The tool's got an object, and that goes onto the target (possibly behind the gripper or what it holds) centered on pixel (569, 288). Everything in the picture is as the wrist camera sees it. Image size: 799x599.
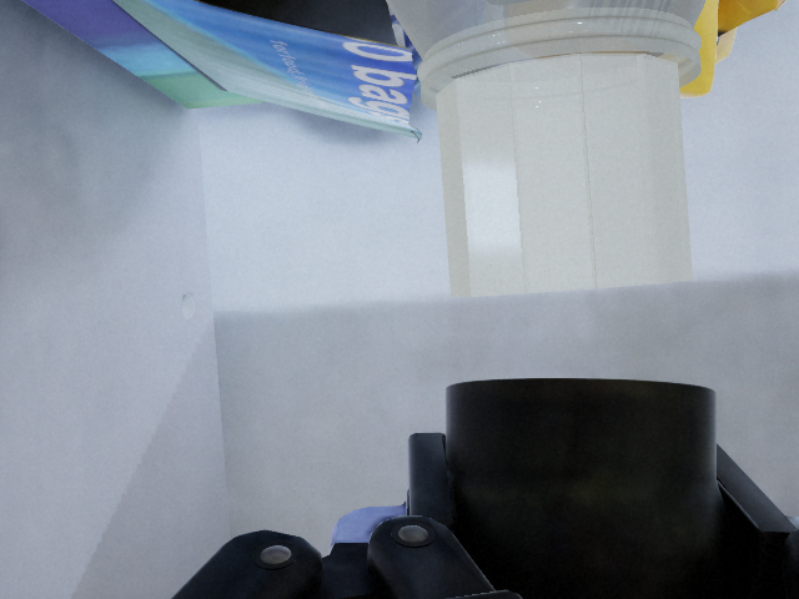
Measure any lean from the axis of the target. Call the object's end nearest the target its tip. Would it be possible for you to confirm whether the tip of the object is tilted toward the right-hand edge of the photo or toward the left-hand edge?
It is tilted toward the right-hand edge.
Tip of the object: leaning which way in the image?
Right
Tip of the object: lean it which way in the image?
Left
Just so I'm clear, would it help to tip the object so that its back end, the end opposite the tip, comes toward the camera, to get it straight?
No
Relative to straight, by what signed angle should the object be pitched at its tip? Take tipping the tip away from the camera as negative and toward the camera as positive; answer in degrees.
+12°
